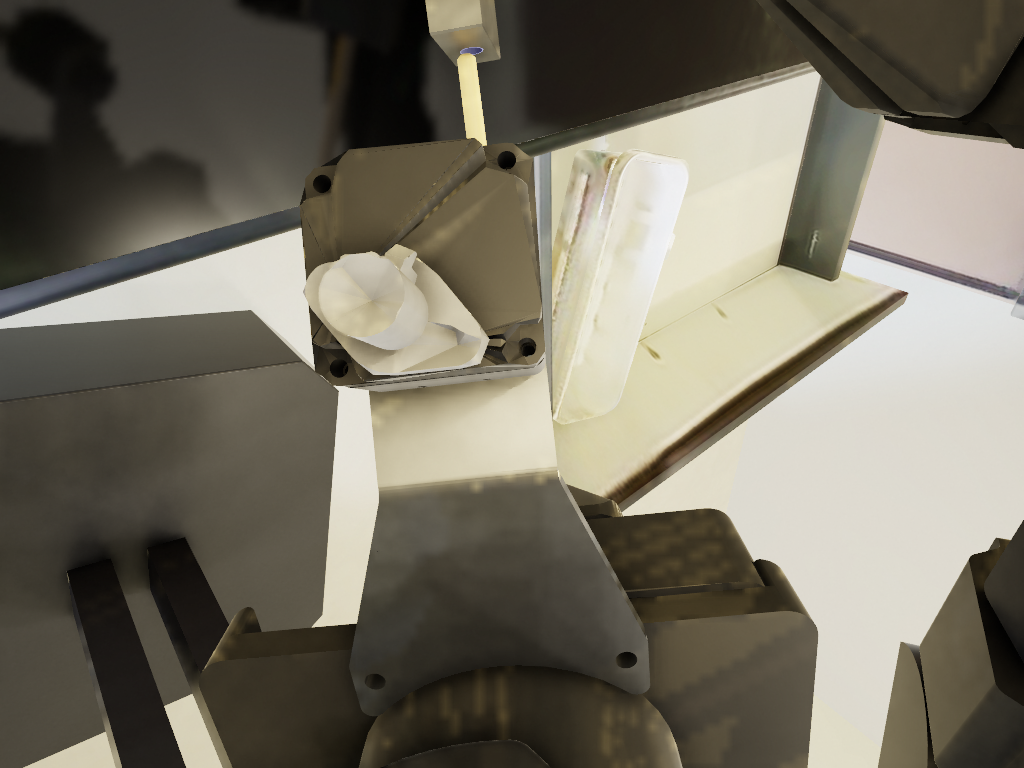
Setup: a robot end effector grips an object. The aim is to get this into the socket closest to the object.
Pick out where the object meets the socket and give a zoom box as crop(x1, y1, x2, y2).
crop(410, 20, 530, 140)
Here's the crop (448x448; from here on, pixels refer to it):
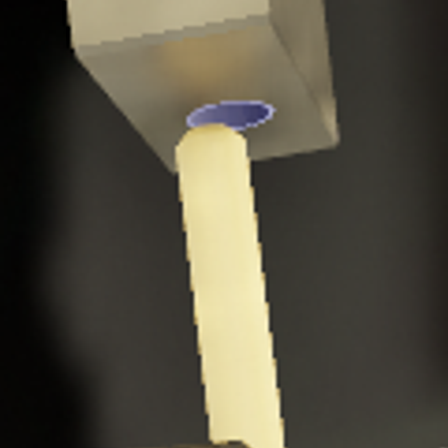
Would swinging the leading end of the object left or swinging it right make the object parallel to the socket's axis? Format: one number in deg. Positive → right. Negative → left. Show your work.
Leading end at x=208, y=131
10 mm back along its center line: x=225, y=268
If it were straight, that would be at x=225, y=268
The difference has a component of 0.4 px right
At about 12.71 px/mm, that's 0.4 / 12.71 = 0.0 mm
Its tail end leans asin(0.0 / 10) = 0° that way
Answer: 0
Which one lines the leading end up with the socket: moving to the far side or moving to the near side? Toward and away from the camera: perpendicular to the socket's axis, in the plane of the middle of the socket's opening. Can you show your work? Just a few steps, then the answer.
Leading end at x=208, y=131, socket at x=230, y=116
Gap along the axis ≈ 1.9 mm
Pushed straight in, it lands at x=205, y=105
Its miss has a component of 13.7 px to the near side
Scale that way ≈ 4.1 px/mm
Offset = 13.7 / 4.1 = 3.3 mm
Answer: Far side
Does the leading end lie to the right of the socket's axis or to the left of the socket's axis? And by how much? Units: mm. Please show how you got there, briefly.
Leading end at x=208, y=131, socket at x=230, y=116
Gap along the axis ≈ 1.9 mm
Pushed straight in, it lands at x=205, y=105
Its miss has a component of 22.9 px left
Scale that way ≈ 12.77 px/mm
Offset = 22.9 / 12.77 = 1.8 mm
Answer: Left, 1.8 mm
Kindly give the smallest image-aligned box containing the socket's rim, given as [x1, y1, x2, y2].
[190, 102, 269, 129]
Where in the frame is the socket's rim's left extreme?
x=189, y=120
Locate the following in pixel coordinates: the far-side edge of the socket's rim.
x=231, y=128
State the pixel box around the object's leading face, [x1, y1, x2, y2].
[174, 119, 243, 142]
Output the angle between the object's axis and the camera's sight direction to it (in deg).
74°
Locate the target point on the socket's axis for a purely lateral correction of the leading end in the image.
x=233, y=141
